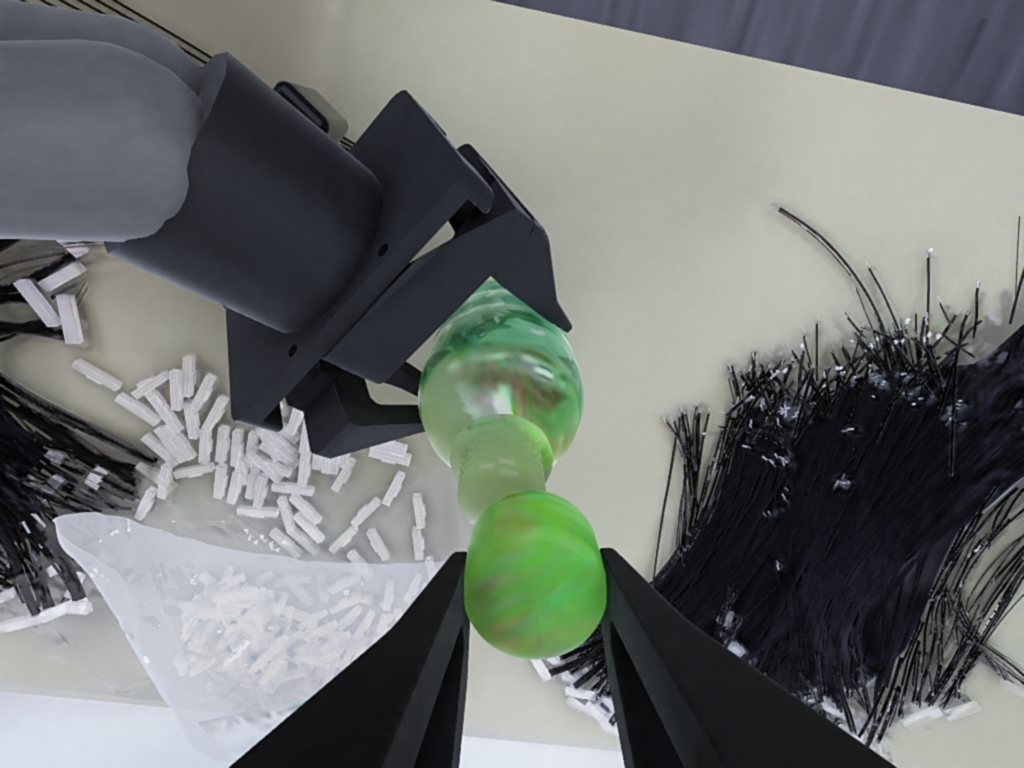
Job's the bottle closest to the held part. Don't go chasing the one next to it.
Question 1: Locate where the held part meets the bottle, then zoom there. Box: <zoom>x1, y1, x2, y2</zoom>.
<zoom>410, 390, 670, 650</zoom>
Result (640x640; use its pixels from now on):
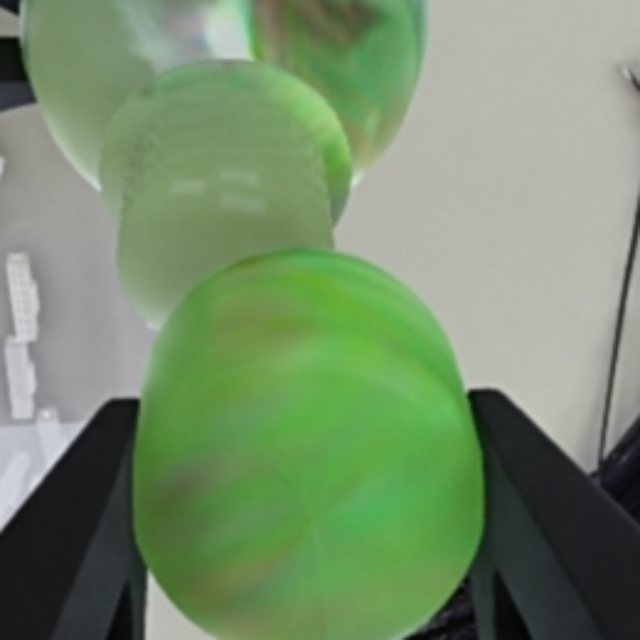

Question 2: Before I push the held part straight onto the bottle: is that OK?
Not yet. Tilt the held part's rear end 13 degrees away from the camera, pivoting on its leading end. Move the held part 7.3 mm left and 0.9 mm toward the camera. Then push it straight on.

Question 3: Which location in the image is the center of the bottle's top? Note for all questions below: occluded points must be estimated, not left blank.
(226, 260)

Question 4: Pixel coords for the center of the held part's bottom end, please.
(300, 391)

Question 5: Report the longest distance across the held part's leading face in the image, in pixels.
313 px

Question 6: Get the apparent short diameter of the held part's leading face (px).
288 px

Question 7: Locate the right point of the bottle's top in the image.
(337, 257)

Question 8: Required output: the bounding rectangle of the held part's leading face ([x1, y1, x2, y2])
[144, 244, 456, 532]

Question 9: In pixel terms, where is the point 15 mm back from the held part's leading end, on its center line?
(306, 480)

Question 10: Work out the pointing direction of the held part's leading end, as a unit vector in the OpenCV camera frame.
[0.01, -0.18, 0.98]

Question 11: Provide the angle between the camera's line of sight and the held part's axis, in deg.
28 degrees

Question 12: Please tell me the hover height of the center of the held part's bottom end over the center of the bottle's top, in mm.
20.0 mm

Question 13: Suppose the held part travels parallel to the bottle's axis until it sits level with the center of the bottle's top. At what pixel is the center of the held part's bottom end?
(292, 265)

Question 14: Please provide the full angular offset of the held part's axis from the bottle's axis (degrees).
13 degrees

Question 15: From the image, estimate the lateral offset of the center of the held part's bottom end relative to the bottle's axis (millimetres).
7.3 mm
